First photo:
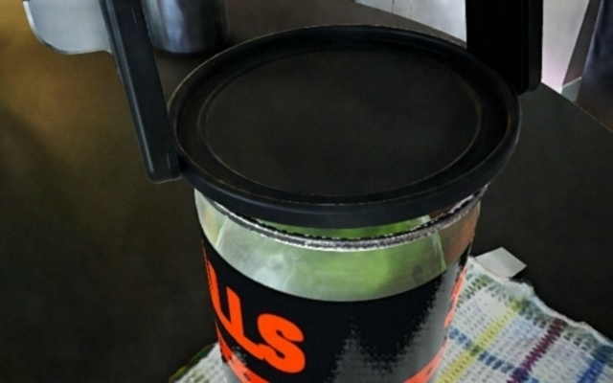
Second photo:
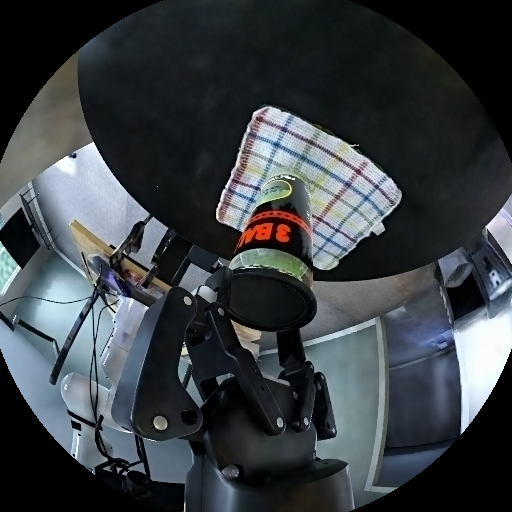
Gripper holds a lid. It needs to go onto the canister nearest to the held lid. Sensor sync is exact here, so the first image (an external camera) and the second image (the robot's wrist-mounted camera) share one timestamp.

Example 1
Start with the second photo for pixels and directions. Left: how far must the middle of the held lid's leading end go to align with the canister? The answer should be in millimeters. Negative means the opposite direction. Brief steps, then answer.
Leading end at (264, 303), canister at (265, 298)
Gap along the axis ≈ 4.8 mm
Pushed straight on, it lands at (265, 298)
Its miss has a component of 0.3 px left
Scale that way ≈ 1.25 px/mm
Offset = 0.3 / 1.25 = 0.2 mm
Final answer: -0.2

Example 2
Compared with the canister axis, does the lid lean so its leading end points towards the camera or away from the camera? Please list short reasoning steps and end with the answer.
If it were straight, the lid would be seen about 61° from end-on
It's seen about 57° from end-on
Its rear end leans 61 - 57 = 4° towards the camera, so its leading end points away from the camera
Final answer: Away

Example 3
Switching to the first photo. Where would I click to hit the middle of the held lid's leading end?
(339, 115)

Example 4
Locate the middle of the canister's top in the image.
(339, 132)

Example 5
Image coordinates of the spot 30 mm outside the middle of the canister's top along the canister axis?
(344, 15)

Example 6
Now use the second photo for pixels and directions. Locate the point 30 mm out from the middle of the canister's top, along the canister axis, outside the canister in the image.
(258, 333)

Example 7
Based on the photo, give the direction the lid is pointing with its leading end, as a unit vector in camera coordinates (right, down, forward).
[0.20, -0.66, 0.72]

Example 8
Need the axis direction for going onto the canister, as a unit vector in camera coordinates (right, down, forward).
[0.21, -0.71, 0.68]

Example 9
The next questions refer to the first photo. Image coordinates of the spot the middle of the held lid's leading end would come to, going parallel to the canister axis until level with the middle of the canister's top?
(338, 132)
